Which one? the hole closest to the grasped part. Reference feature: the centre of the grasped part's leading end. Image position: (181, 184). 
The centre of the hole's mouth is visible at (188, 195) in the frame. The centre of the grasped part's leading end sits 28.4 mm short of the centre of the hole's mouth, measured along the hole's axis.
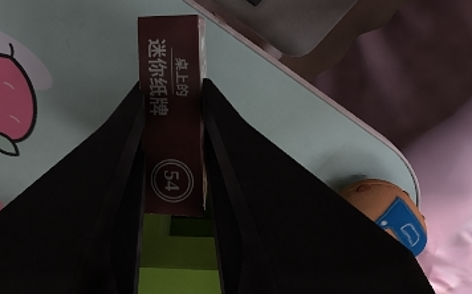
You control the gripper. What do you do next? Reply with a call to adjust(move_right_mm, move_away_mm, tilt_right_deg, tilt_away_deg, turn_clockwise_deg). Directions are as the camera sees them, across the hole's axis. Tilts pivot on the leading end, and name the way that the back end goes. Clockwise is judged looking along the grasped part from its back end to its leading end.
adjust(3.0, 27.3, -1, -14, -4)
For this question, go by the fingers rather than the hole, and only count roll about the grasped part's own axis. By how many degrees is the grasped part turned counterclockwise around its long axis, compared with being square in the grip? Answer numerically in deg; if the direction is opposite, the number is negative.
-8
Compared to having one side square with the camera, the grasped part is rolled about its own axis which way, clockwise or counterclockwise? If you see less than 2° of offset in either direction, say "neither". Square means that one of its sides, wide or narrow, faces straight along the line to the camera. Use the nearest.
Clockwise
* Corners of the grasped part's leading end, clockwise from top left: (165, 160), (209, 162), (204, 218), (142, 214)
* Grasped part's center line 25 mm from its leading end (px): (179, 116)
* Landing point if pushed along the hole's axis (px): (183, 246)
